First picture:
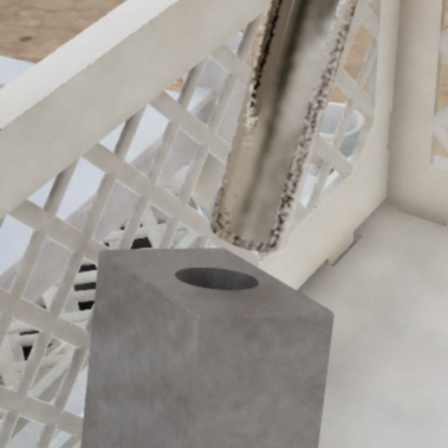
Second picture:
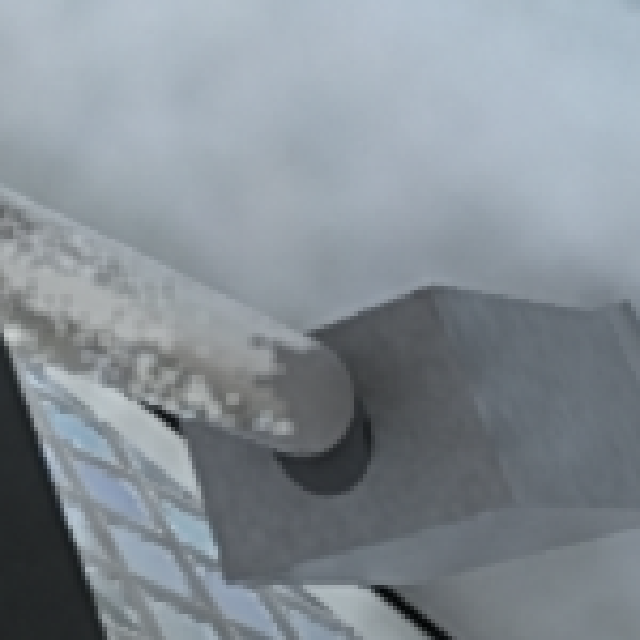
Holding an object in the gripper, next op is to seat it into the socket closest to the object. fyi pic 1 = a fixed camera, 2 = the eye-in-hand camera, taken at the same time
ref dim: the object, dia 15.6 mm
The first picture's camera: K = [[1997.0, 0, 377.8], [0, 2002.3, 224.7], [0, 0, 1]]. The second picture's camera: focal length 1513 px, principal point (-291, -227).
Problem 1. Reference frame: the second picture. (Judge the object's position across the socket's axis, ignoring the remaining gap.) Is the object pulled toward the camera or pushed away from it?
pulled
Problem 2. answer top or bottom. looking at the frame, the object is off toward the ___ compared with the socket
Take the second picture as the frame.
top
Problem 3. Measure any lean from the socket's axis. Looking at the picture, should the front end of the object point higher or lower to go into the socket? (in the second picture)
higher
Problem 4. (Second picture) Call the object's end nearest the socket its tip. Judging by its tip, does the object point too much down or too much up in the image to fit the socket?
down
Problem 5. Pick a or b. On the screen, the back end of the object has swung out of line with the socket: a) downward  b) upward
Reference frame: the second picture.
b
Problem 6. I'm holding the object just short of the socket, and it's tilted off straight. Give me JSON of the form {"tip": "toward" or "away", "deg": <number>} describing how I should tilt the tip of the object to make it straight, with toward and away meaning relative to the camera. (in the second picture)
{"tip": "toward", "deg": 12}
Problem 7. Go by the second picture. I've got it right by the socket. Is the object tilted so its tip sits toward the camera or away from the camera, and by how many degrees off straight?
Tip away from the camera, 12°
